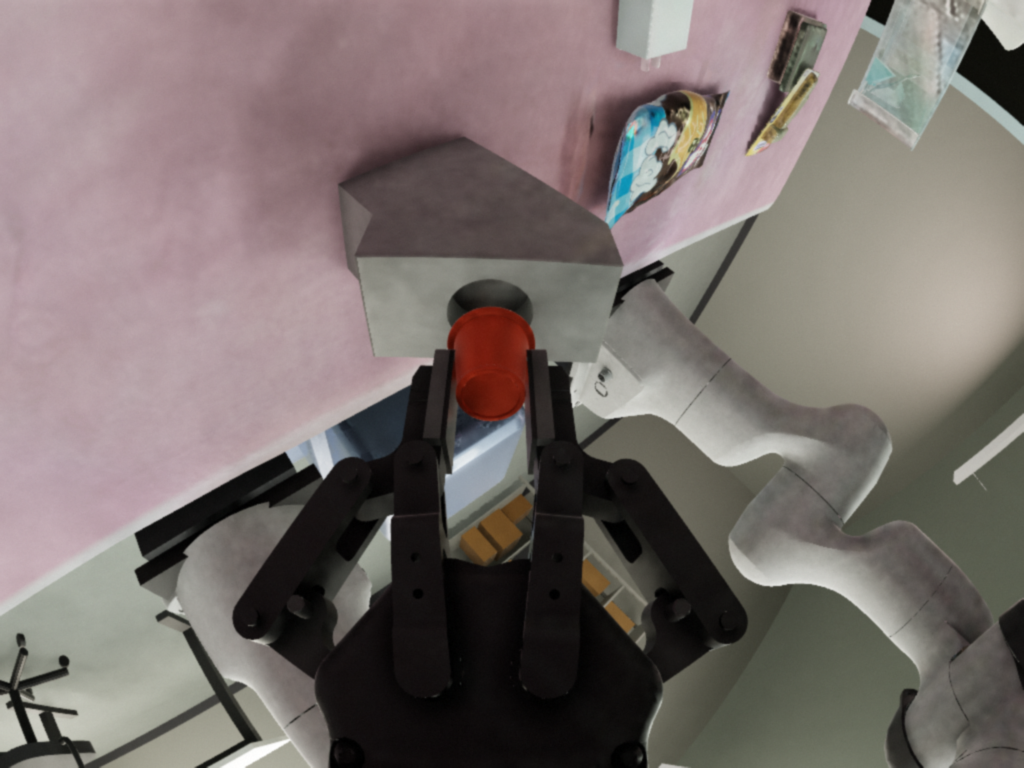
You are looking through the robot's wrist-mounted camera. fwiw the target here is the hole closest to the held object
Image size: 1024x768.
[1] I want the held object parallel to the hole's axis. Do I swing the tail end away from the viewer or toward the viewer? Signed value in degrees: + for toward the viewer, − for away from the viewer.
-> -10
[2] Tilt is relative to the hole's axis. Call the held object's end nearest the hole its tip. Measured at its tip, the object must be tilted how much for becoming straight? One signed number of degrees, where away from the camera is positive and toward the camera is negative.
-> -10°
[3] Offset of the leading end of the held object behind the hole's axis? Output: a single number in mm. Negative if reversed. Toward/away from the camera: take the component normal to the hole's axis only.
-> 0.3
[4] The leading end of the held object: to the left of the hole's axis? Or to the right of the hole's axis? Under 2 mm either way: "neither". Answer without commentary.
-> neither
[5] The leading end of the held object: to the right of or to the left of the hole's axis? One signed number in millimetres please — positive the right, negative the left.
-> 0.6
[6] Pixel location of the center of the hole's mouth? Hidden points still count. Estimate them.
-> (490, 314)
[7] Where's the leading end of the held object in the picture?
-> (491, 343)
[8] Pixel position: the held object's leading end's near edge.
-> (491, 305)
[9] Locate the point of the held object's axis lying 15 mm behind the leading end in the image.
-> (490, 369)
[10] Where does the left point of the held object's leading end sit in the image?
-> (447, 343)
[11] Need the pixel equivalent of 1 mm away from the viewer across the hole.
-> 2.0
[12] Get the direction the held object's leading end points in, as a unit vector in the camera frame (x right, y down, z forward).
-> [-0.03, -0.63, 0.78]
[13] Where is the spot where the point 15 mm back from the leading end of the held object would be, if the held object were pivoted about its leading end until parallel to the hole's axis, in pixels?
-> (490, 375)
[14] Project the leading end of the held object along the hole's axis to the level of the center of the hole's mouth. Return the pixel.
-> (491, 314)
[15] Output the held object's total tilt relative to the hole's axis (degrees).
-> 10
